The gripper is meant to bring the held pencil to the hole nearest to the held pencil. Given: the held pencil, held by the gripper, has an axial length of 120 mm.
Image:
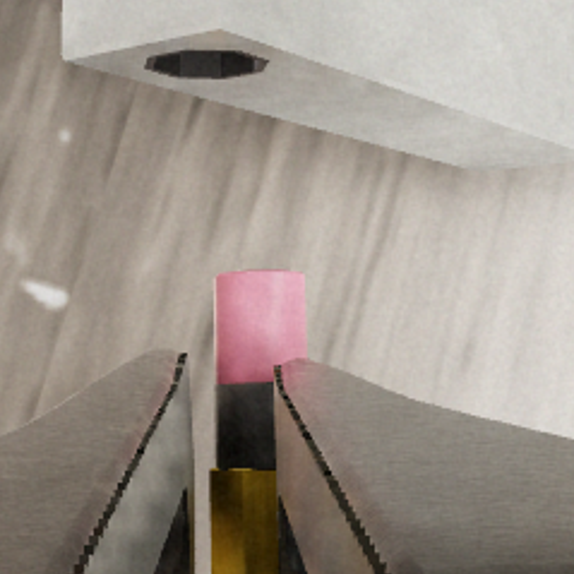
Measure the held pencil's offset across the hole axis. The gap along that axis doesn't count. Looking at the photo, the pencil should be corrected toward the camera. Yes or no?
Yes
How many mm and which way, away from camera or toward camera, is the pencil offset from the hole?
7.9 mm away from the camera.
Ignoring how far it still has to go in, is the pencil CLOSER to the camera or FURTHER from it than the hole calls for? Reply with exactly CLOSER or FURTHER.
FURTHER
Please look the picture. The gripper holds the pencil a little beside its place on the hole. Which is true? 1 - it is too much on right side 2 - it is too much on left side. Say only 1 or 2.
1
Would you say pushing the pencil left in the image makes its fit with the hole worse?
No
